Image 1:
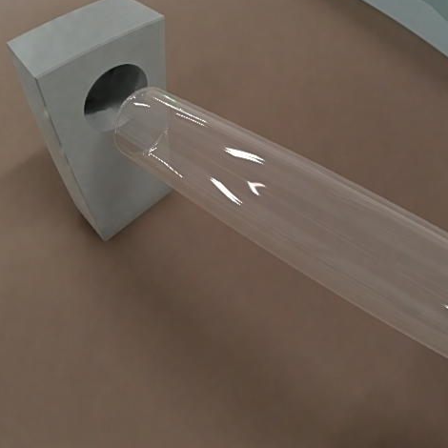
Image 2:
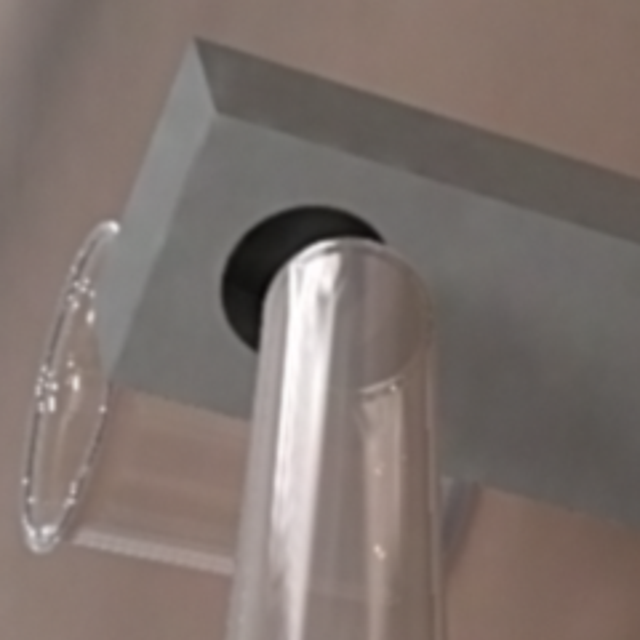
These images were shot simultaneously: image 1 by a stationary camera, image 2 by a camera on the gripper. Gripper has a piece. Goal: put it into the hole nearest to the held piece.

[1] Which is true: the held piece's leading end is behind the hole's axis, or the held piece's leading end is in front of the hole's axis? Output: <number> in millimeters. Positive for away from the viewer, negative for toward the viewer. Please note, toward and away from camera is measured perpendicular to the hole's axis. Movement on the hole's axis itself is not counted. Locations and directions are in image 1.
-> 3.1
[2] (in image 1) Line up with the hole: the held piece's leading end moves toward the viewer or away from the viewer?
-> toward
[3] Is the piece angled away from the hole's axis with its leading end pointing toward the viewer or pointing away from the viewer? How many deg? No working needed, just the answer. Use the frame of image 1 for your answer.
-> away, 8.9°
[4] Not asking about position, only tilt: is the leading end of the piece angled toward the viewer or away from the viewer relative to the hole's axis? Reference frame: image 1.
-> away
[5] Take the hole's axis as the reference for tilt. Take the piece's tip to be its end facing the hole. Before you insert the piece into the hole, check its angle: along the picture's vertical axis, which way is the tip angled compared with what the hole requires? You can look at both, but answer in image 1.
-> Down
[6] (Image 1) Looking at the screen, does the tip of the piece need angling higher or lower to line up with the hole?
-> Higher
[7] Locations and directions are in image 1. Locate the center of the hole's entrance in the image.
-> (117, 98)
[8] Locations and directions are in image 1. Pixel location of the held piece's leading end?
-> (143, 121)
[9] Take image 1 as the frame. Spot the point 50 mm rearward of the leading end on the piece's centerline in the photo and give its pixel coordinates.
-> (328, 228)
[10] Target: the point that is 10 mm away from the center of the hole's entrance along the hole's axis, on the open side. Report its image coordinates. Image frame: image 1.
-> (140, 119)
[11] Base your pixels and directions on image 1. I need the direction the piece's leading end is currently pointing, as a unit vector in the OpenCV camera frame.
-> [-0.78, -0.44, 0.45]
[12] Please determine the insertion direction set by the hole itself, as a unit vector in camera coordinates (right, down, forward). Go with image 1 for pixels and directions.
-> [-0.74, -0.60, 0.32]
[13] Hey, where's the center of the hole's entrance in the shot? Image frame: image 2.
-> (308, 286)
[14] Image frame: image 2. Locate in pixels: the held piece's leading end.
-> (349, 318)
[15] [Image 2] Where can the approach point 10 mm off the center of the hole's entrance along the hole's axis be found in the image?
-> (322, 328)
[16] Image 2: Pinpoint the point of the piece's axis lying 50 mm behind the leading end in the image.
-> (342, 511)
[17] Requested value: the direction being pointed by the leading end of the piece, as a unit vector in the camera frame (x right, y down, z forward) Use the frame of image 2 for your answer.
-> [0.00, -0.39, 0.92]
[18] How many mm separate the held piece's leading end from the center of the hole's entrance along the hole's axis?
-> 8.8 mm
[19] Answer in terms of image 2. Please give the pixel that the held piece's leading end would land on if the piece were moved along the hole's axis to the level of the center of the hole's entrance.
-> (336, 282)
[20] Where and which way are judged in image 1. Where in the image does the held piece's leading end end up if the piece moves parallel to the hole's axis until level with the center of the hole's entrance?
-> (122, 104)
